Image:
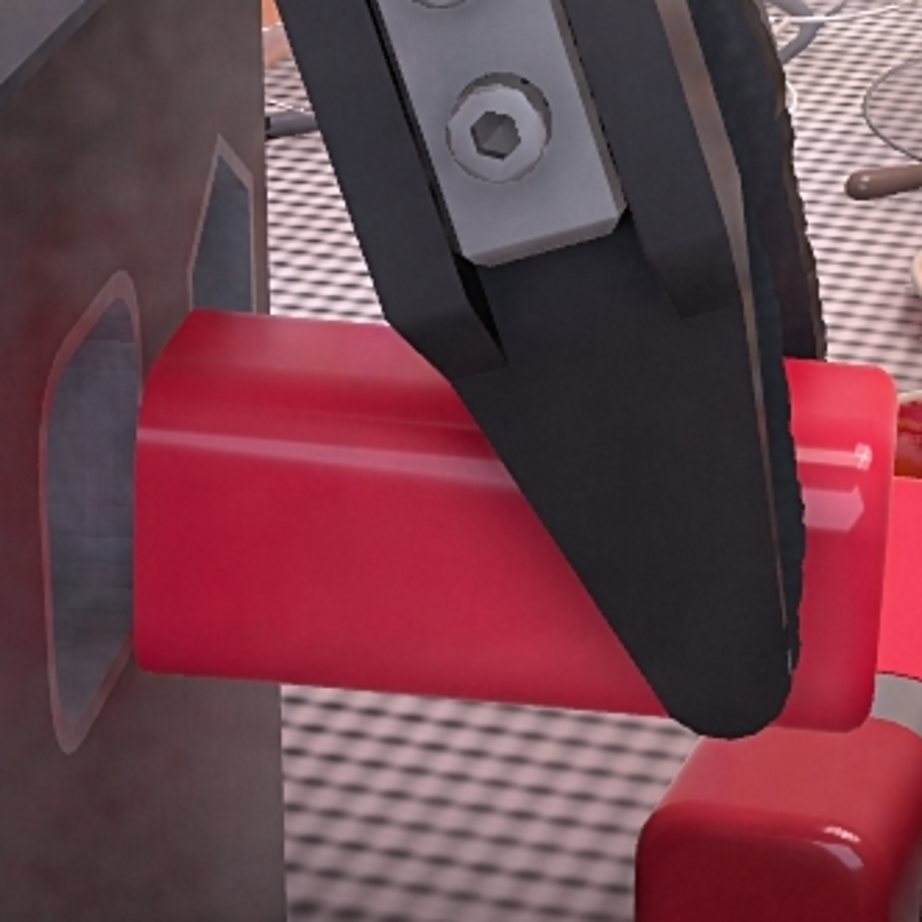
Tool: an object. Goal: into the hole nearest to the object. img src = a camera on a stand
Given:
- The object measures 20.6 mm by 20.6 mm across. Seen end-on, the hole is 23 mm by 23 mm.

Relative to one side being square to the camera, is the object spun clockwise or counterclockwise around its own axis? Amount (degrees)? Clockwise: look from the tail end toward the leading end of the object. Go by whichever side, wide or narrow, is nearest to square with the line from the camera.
21° counterclockwise
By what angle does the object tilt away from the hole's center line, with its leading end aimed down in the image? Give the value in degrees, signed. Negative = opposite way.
-2
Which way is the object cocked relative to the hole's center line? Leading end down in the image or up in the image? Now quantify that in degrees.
2° up
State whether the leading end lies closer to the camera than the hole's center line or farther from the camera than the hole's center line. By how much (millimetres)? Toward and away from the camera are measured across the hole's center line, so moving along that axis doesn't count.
8.6 mm farther
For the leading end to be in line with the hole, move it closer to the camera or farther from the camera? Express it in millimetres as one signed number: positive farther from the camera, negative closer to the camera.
-8.6
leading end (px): (171, 486)
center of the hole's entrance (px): (97, 507)
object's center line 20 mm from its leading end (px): (481, 513)
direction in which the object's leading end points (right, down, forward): [-1.00, -0.09, 0.04]
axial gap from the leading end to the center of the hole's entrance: 2.7 mm
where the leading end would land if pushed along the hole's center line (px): (130, 485)
